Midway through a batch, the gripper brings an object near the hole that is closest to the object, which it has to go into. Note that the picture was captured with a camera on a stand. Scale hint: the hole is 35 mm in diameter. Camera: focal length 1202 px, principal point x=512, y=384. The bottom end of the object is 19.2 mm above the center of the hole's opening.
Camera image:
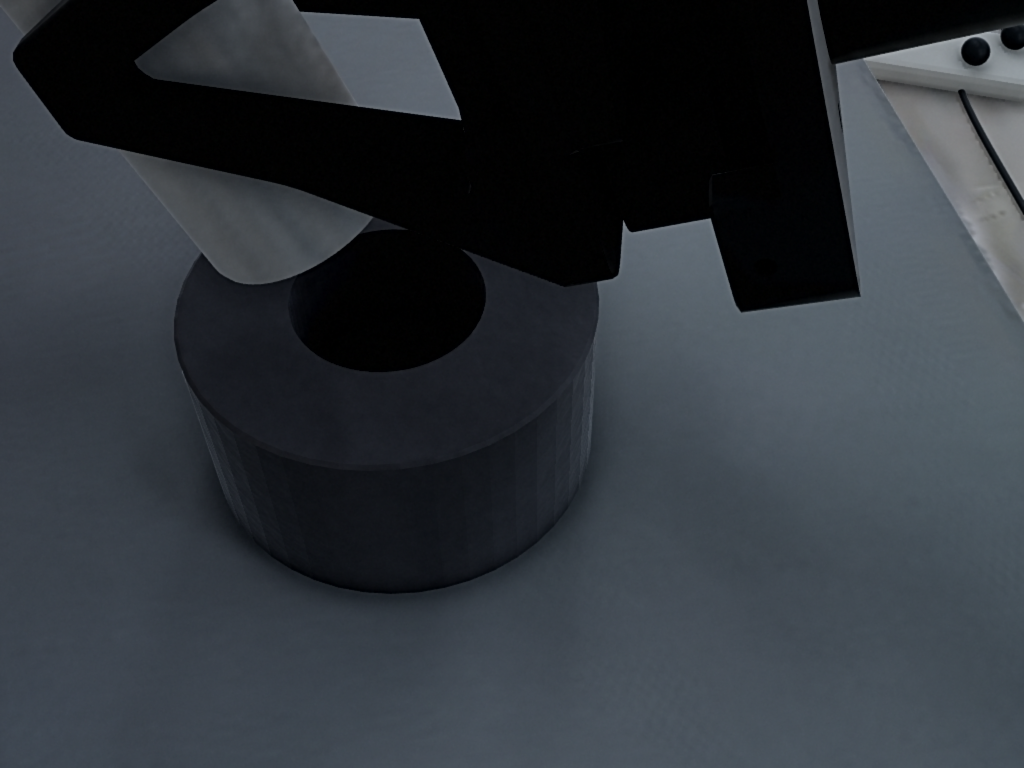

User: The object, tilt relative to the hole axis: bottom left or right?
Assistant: right
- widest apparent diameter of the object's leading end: 206 px
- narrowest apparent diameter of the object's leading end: 105 px
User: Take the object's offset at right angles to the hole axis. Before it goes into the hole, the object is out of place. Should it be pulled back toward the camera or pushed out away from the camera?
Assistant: Pulled back
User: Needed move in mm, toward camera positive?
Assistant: 3.4 mm
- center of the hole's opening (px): x=387, y=296
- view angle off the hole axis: 45°
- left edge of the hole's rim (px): x=288, y=312
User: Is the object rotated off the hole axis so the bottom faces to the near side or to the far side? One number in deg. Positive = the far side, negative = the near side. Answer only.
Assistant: -8
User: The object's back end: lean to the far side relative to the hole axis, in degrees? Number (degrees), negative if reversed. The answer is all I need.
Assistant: +8
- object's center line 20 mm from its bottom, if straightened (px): x=284, y=114
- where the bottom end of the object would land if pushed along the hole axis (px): x=319, y=293
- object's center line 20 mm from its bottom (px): x=236, y=119
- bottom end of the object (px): x=303, y=212
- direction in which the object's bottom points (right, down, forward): [0.40, 0.63, 0.67]
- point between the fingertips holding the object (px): x=86, y=20
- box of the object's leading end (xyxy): [215, 142, 394, 287]
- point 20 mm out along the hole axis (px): x=376, y=212
